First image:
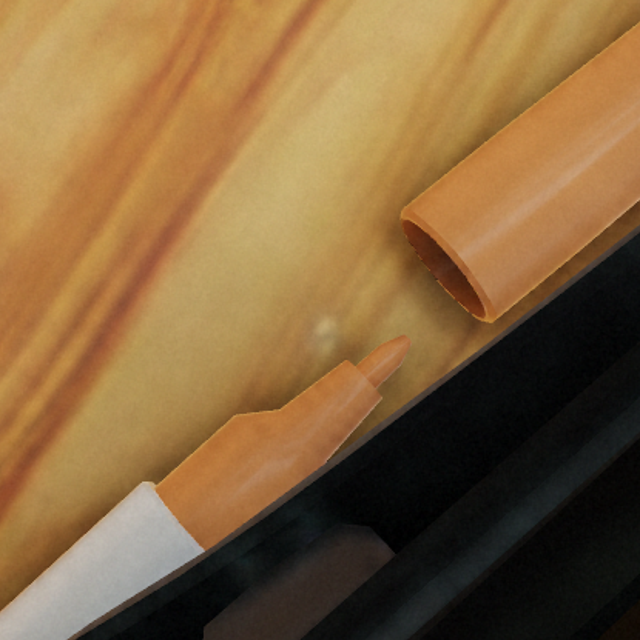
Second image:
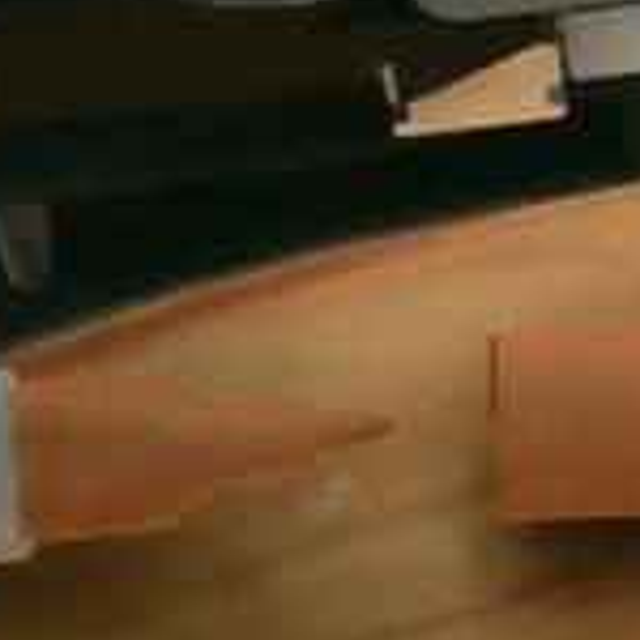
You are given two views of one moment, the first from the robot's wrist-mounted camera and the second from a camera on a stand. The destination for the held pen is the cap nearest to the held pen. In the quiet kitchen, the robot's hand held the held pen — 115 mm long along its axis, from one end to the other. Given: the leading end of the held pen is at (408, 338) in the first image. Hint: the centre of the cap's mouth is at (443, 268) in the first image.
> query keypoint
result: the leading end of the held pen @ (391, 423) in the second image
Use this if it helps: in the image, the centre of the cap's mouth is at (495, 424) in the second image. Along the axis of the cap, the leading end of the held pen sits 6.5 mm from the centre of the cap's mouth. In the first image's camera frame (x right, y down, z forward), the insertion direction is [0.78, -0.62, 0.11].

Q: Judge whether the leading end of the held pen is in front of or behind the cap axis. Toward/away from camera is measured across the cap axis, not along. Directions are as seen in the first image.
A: In front
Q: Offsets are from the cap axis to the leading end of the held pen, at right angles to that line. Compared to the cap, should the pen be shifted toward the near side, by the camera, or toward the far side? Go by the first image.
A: Toward the far side, 2 mm.
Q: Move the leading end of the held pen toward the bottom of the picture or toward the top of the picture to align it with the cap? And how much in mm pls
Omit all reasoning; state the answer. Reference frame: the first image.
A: 3 mm up
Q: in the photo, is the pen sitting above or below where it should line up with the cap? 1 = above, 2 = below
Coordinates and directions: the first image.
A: 2
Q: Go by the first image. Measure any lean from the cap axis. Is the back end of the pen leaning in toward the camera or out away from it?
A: away
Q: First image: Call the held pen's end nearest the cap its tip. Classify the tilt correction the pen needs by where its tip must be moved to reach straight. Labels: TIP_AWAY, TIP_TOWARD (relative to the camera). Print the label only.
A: TIP_AWAY
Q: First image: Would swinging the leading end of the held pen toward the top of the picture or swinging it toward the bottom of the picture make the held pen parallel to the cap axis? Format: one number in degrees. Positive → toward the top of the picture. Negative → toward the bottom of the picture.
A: -3
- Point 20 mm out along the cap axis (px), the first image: (262, 416)
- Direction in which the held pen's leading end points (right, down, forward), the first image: [0.74, -0.67, 0.07]
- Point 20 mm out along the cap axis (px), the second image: (187, 435)
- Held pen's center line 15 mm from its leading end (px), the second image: (159, 448)
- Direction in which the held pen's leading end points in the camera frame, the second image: [0.99, -0.10, -0.06]
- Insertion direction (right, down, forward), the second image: [1.00, -0.03, -0.08]
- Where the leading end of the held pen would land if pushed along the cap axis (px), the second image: (492, 420)
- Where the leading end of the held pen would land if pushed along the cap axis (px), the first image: (467, 290)
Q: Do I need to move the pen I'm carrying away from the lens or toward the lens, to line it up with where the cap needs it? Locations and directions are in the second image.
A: I need to move it away from the lens.
